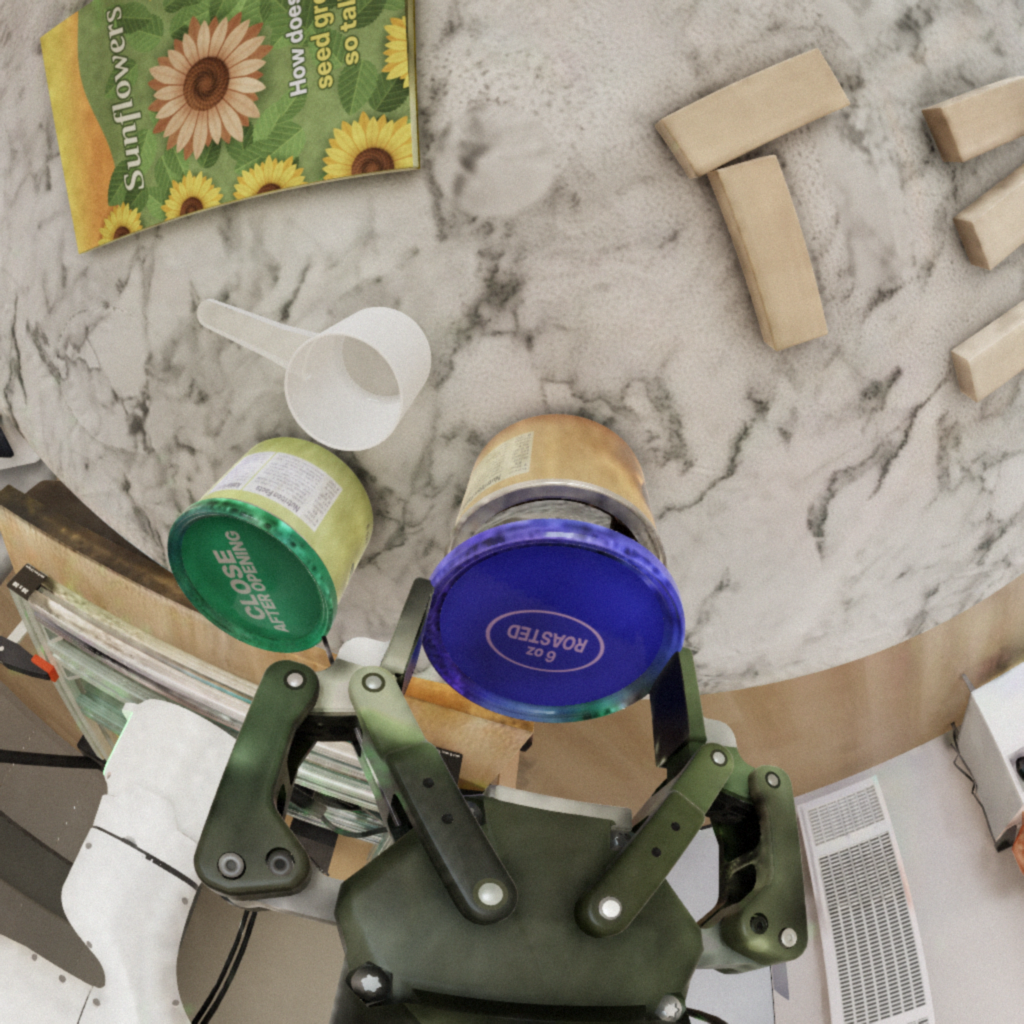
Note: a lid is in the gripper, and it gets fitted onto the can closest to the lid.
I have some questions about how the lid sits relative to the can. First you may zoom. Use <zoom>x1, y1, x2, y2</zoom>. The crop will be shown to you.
<zoom>300, 400, 750, 850</zoom>
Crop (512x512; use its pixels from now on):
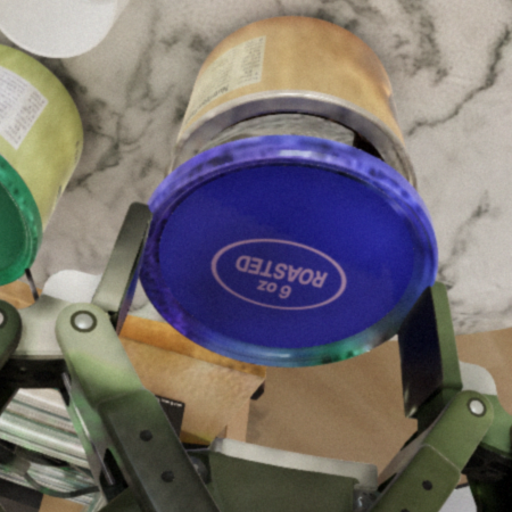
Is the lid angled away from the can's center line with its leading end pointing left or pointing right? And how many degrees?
0 deg
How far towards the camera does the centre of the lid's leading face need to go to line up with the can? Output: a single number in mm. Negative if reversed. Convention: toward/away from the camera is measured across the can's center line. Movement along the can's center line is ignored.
-4.3
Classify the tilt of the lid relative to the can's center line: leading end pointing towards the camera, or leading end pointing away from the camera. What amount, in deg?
Away, 3 deg
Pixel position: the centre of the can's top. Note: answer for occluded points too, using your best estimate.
[289, 205]
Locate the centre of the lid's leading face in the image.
[286, 261]
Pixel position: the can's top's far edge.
[285, 290]
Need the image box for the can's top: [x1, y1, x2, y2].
[162, 94, 416, 289]
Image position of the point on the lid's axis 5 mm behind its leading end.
[285, 273]
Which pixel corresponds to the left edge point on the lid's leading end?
[139, 252]
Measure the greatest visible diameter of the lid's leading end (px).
297 px
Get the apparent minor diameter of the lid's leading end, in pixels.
217 px
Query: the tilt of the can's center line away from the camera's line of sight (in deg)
41 deg
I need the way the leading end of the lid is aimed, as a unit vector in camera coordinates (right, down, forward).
[0.10, -0.51, 0.85]
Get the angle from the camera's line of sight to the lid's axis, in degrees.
44 deg
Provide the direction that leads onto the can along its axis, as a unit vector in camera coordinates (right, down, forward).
[0.09, -0.55, 0.83]
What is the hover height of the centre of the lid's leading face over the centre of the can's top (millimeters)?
29.6 mm
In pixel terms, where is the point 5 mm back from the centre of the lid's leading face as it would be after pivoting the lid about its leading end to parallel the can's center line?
[285, 274]
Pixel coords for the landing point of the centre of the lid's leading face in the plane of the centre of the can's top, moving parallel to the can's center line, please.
[288, 195]
